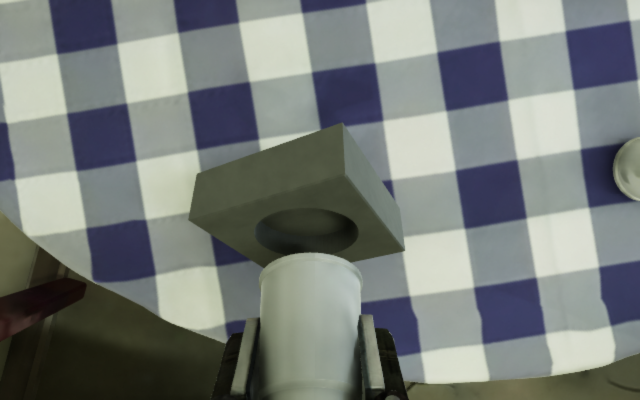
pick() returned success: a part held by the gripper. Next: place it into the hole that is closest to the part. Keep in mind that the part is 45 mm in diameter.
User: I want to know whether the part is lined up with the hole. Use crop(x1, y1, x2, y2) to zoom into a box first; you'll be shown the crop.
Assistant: crop(160, 90, 470, 400)
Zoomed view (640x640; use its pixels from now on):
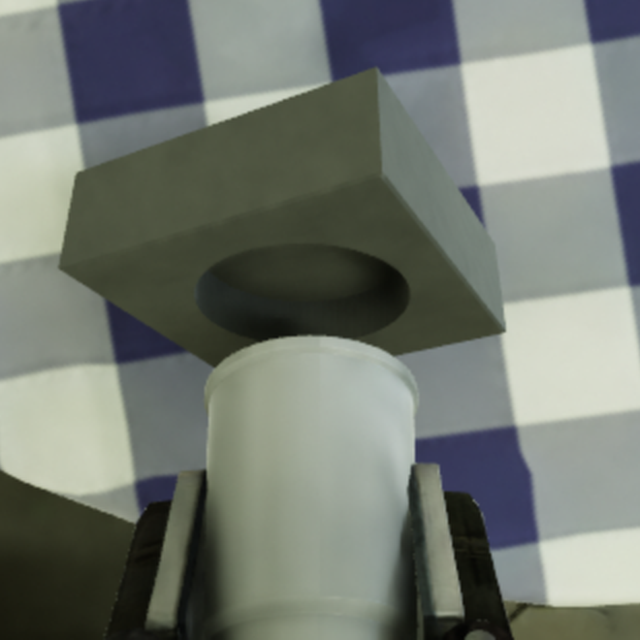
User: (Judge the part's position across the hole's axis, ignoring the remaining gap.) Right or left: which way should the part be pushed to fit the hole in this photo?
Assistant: It should be pushed to the left.
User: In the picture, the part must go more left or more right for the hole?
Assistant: More left
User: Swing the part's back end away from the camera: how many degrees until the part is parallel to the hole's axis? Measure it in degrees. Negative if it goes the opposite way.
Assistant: 10
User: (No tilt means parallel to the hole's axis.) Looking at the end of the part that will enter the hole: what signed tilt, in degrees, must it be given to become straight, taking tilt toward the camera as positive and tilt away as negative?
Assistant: 10°
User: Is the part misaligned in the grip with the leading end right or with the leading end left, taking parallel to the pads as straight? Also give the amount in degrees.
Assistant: 0 deg
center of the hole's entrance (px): (302, 299)
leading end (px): (311, 396)
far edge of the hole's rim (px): (303, 344)
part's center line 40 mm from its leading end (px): (310, 588)
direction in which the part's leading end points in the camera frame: [-0.01, -0.74, 0.67]
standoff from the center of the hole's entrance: 22.4 mm
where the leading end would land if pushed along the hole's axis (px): (311, 302)
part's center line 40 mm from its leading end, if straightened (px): (311, 598)
